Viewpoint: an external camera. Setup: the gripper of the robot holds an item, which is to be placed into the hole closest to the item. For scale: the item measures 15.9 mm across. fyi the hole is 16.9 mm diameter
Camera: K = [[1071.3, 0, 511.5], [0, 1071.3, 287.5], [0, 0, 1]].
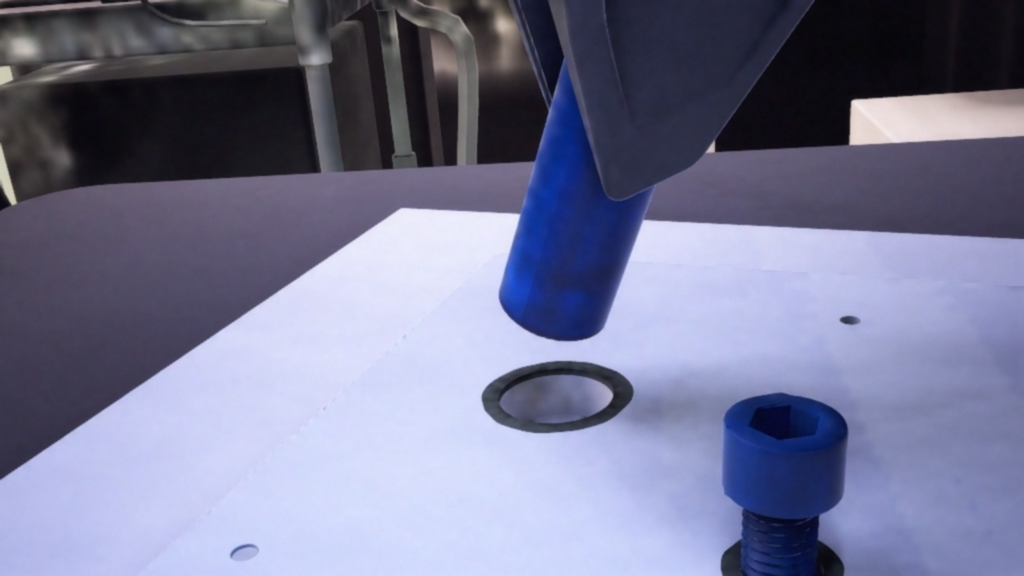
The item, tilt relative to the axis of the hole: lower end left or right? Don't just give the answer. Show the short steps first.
Lower end at [552, 306]
20 mm back along its center line: [589, 190]
If it were straight, that would be at [542, 171]
The difference has a component of 45.2 px right
At about 7.48 px/mm, that's 45.2 / 7.48 = 6.0 mm
Its tail end leans asin(6.0 / 20) = 17° that way, so its lower end points left
Answer: Left
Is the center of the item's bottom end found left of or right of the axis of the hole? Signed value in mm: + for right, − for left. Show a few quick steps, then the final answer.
Lower end at [552, 306], hole at [555, 394]
Gap along the axis ≈ 14.1 mm
Pushed straight in, it lands at [558, 394]
Its miss has a component of 2.8 px right
Scale that way ≈ 6.77 px/mm
Offset = 2.8 / 6.77 = 0.4 mm
Answer: 0.4
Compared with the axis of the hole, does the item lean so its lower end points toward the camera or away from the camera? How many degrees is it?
15° away
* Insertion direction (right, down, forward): [0.08, 0.92, 0.38]
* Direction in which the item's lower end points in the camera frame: [-0.23, 0.78, 0.58]
